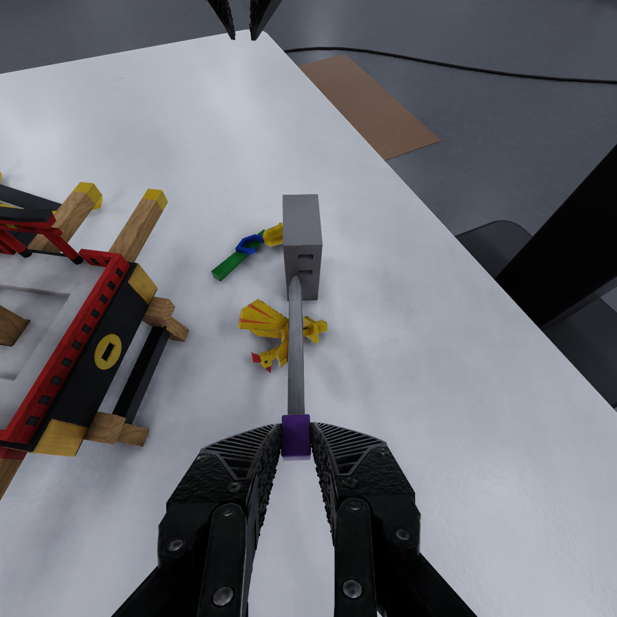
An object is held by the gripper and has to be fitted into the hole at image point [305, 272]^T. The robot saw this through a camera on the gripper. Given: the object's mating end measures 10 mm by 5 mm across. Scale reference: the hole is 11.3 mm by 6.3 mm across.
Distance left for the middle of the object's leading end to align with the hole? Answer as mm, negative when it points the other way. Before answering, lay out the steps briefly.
Leading end at (295,277), hole at (305,272)
Gap along the axis ≈ 1.1 mm
Pushed straight in, it lands at (295,276)
Its miss has a component of 10.0 px left
Scale that way ≈ 1.23 px/mm
Offset = 10.0 / 1.23 = 8.1 mm
Answer: -8.1
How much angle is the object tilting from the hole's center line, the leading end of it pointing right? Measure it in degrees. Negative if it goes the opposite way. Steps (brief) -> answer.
Leading end at (295,277)
50 mm back along its center line: (295,327)
If it were straight, that would be at (297,332)
The difference has a component of 1.2 px left
At about 1.38 px/mm, that's 1.2 / 1.38 = 0.9 mm
Its rear end leans asin(0.9 / 50) = 1° that way, so its leading end points right
Answer: 1
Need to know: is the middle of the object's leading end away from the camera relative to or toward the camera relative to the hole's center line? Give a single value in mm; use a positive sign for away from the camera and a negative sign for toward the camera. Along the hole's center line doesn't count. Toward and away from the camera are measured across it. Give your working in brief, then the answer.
Leading end at (295,277), hole at (305,272)
Gap along the axis ≈ 1.1 mm
Pushed straight in, it lands at (295,276)
Its miss has a component of 3.2 px away from the camera
Scale that way ≈ 0.73 px/mm
Offset = 3.2 / 0.73 = 4.4 mm
Answer: 4.4
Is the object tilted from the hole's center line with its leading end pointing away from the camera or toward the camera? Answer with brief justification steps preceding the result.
If it were straight, the object would be seen about 54° from end-on
It's seen about 45° from end-on
Its rear end leans 54 - 45 = 9° toward the camera, so its leading end points away from the camera
Answer: away
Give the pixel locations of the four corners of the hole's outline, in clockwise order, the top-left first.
(298,270), (312,270), (312,274), (298,275)
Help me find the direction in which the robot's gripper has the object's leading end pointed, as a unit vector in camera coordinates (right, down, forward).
[-0.03, -0.78, 0.63]
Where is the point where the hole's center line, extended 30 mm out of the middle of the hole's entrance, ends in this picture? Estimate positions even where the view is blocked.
(307,304)
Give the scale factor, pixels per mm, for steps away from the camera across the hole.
0.7
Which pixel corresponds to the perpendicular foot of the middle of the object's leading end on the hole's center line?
(305,273)
